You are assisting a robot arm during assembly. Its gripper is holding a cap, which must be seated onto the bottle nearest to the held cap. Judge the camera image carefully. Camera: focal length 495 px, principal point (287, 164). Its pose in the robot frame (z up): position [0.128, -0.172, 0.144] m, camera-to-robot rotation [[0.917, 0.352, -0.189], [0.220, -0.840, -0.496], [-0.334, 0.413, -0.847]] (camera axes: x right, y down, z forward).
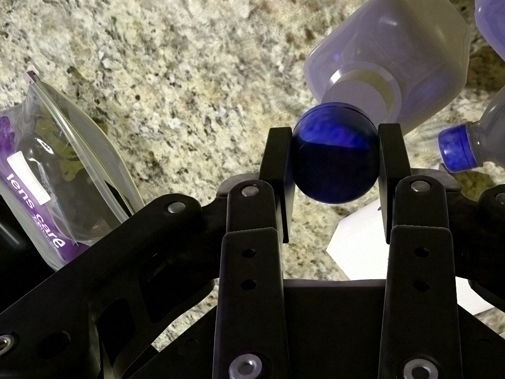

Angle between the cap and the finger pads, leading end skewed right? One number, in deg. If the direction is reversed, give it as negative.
1
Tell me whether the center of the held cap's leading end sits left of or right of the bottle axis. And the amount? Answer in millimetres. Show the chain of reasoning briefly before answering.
Leading end at (334, 141), bottle at (352, 113)
Gap along the axis ≈ 19.0 mm
Pushed straight on, it lands at (347, 123)
Its miss has a component of 4.9 px left
Scale that way ≈ 2.58 px/mm
Offset = 4.9 / 2.58 = 1.9 mm
So: Left, 1.9 mm
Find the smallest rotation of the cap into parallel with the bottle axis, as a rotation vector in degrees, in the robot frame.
[-1, -15, 0]
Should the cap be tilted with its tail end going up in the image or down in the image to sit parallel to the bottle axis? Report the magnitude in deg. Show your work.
Leading end at (334, 141)
10 mm back along its center line: (334, 155)
If it were straight, that would be at (327, 153)
The difference has a component of 2.3 px down in the image
At about 2.71 px/mm, that's 2.3 / 2.71 = 0.8 mm
Its tail end leans asin(0.8 / 10) = 5° that way, so its leading end points up in the image
So: Up, 5°
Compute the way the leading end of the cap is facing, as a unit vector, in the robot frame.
[-0.26, 0.02, -0.97]
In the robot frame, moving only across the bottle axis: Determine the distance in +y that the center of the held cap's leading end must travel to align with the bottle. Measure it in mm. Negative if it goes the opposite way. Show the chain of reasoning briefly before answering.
Move right ≈ 1.9 mm, along [0.97, 0.23, 0.00]
Move down in the image ≈ -4.4 mm, along [0.23, -0.97, 0.00]
y: 1.9 × 0.23 + -4.4 × -0.97 = 4.7 mm
So: 4.7
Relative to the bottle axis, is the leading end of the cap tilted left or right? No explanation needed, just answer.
Left
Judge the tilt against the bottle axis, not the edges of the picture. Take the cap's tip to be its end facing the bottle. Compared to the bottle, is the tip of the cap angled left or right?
Left.
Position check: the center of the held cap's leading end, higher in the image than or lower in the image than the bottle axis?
Lower
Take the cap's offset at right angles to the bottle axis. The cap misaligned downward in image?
Yes
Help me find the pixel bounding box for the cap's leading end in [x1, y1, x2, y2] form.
[291, 101, 378, 178]
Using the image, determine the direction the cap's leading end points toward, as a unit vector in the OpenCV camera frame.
[0.09, -0.51, 0.86]
